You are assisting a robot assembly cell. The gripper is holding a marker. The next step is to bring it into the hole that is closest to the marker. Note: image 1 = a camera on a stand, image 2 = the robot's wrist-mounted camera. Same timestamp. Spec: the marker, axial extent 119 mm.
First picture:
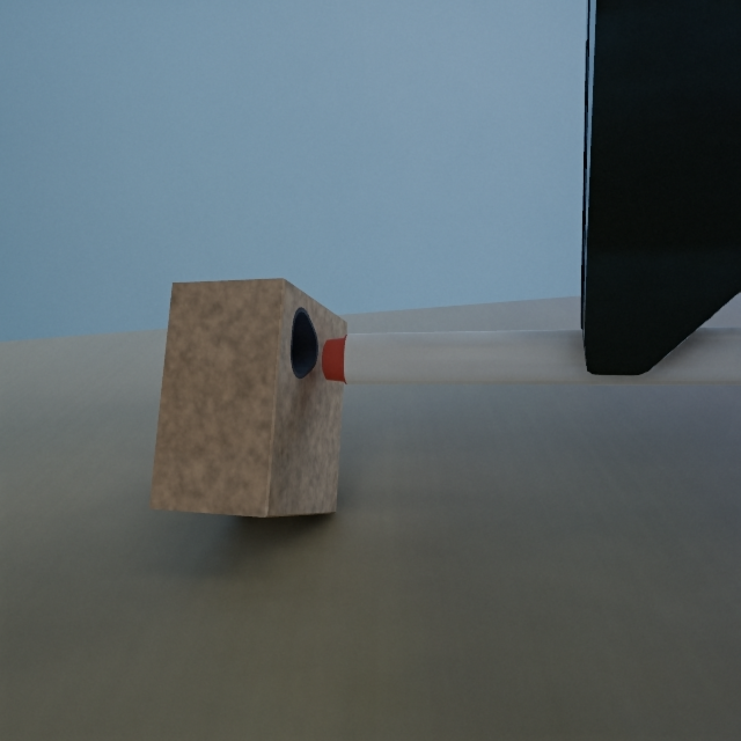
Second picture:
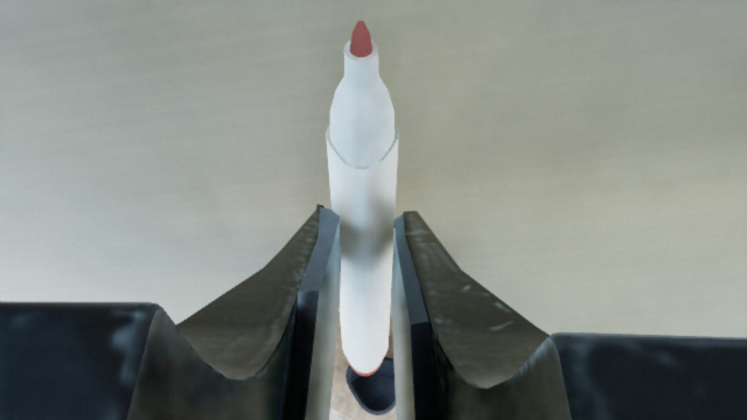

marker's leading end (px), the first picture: (326, 360)
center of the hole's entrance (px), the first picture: (304, 344)
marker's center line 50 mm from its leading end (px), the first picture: (535, 358)
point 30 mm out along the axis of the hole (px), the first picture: (425, 343)
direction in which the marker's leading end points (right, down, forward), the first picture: [-0.97, 0.00, 0.26]
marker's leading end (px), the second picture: (365, 358)
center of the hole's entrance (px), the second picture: (377, 382)
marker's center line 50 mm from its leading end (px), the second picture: (364, 268)
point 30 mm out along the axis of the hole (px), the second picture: (384, 338)
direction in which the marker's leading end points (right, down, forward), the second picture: [0.00, 0.56, 0.83]
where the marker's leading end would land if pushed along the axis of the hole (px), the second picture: (364, 364)
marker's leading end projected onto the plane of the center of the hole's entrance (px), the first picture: (312, 360)
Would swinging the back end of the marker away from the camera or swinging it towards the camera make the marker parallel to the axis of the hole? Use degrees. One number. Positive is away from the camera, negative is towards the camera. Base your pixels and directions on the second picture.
0
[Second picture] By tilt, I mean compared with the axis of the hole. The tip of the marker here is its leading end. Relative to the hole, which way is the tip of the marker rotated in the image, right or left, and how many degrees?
Right, 3 degrees
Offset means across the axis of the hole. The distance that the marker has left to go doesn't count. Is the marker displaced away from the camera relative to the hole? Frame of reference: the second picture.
Yes
